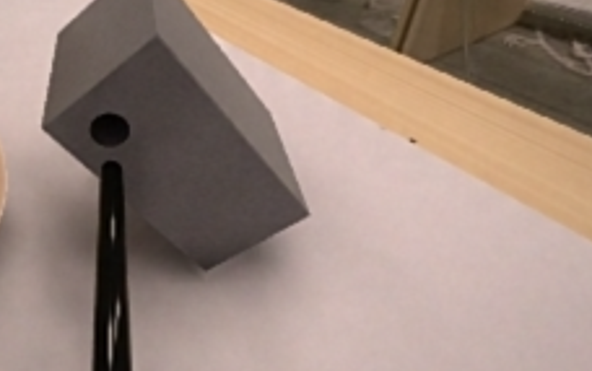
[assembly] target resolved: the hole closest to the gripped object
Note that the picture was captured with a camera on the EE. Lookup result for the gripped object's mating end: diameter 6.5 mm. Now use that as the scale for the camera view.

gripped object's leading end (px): (111, 164)
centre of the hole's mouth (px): (109, 130)
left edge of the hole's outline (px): (89, 130)
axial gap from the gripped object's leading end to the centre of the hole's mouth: 0.0038 m
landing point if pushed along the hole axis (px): (111, 155)
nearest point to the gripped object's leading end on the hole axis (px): (109, 139)
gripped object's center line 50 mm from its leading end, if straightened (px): (109, 337)
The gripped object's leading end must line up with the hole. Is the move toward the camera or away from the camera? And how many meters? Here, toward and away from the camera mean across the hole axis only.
toward, 0.0072 m
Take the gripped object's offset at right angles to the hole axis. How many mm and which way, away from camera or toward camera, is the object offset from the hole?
7.2 mm away from the camera.
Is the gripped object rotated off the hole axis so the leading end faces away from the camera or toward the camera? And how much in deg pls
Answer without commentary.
away, 0.5 degrees
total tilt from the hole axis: 0.8 degrees
